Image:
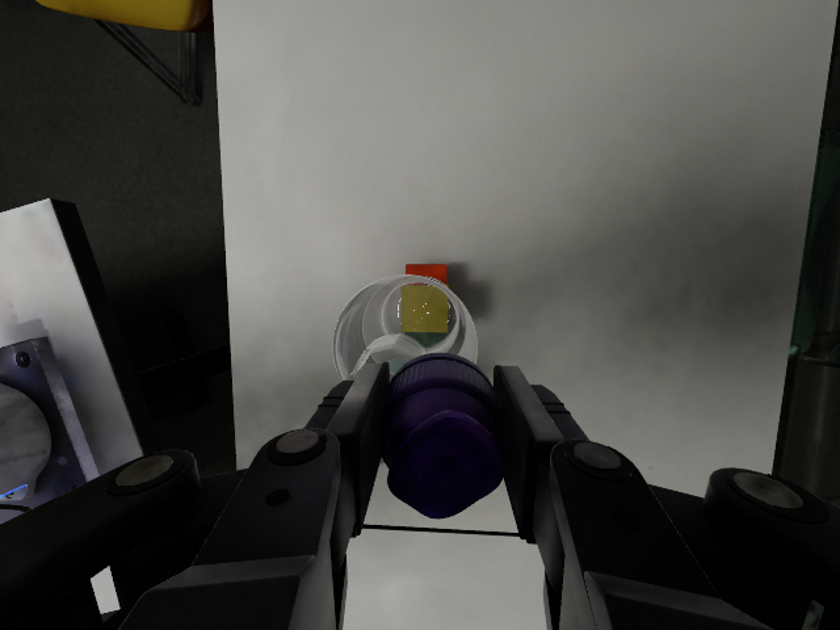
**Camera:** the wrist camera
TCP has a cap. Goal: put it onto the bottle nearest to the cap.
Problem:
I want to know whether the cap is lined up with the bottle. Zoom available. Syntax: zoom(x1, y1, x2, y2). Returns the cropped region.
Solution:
zoom(230, 270, 580, 620)
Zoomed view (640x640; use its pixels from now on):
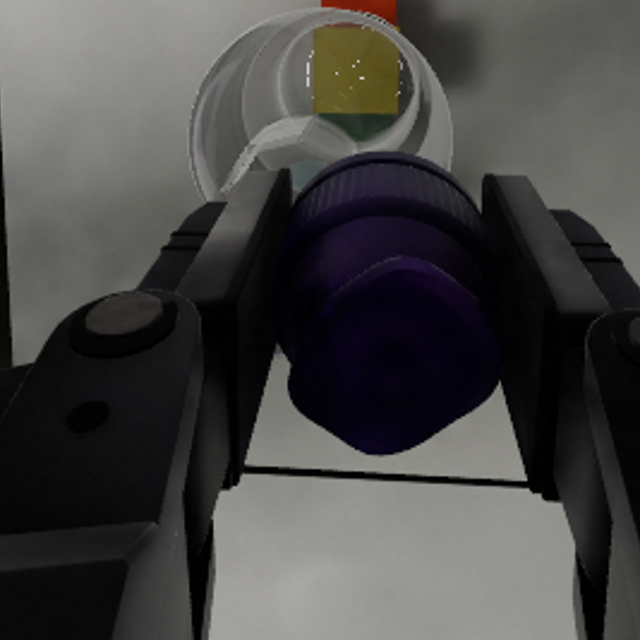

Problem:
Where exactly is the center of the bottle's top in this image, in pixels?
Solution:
(290, 207)

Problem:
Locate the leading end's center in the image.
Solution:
(384, 247)

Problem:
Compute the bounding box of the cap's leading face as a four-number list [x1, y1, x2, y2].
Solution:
[284, 149, 485, 339]

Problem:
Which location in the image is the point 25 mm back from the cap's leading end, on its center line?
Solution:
(386, 351)

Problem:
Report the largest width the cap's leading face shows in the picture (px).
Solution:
202 px

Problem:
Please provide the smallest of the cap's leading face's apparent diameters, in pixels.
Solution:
189 px

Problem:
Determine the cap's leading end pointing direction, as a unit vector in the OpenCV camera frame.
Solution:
[0.05, -0.21, 0.98]

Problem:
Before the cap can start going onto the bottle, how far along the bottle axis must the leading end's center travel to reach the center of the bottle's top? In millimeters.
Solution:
14.0 mm

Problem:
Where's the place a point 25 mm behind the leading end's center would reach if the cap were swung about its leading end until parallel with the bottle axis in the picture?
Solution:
(385, 331)

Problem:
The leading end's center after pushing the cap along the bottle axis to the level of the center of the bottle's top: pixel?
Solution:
(384, 217)

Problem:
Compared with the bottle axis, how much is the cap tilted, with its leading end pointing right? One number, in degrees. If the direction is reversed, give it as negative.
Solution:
-2

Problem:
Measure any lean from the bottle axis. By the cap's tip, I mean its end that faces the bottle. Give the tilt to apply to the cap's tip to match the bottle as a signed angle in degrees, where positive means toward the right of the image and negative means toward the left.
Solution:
+2°

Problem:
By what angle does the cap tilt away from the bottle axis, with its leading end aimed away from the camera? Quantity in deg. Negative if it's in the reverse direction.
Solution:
-6
